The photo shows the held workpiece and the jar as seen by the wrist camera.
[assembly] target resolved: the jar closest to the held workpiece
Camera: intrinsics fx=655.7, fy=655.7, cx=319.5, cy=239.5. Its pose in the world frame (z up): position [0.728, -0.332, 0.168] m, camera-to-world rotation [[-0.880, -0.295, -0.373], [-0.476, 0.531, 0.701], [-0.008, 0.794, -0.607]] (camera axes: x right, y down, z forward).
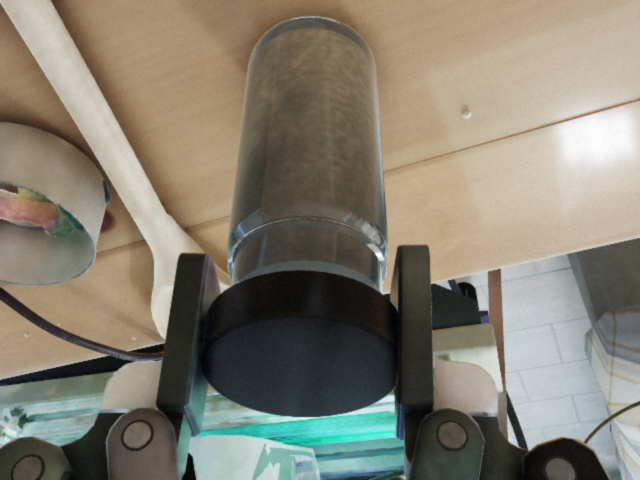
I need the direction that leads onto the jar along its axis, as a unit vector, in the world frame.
[0.00, 0.00, -1.00]
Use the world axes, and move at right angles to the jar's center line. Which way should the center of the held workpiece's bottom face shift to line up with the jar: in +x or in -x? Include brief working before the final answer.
Move right ≈ 0.5 mm, along [-0.89, -0.45, 0.00]
Move away from the camera ≈ 2.4 mm, along [-0.45, 0.89, 0.00]
x: 0.5 × -0.89 + 2.4 × -0.45 = -1.5 mm
Final answer: -x
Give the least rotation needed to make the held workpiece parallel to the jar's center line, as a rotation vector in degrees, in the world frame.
[-3, -2, 0]
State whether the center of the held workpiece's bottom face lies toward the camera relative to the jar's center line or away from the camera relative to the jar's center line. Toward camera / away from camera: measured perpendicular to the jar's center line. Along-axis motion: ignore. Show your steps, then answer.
Leading end at (303, 329), jar at (306, 305)
Gap along the axis ≈ 7.8 mm
Pushed straight on, it lands at (304, 299)
Its miss has a component of 5.4 px toward the camera
Scale that way ≈ 2.3 px/mm
Offset = 5.4 / 2.3 = 2.3 mm
Final answer: Toward
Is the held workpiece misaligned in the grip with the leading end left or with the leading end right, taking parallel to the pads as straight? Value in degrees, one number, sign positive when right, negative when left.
0
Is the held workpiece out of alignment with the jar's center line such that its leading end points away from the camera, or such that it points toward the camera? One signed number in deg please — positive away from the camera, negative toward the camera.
3
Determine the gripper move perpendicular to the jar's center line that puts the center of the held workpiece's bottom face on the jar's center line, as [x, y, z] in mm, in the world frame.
[-1.5, 1.9, 0.0]
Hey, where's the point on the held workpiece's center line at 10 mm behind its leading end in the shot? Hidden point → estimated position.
(302, 369)
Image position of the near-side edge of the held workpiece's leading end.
(305, 269)
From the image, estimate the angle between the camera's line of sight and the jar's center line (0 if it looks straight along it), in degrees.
58°
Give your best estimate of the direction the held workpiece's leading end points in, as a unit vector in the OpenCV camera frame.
[0.01, -0.76, 0.65]
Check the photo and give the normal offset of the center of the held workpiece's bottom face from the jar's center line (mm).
2.4 mm
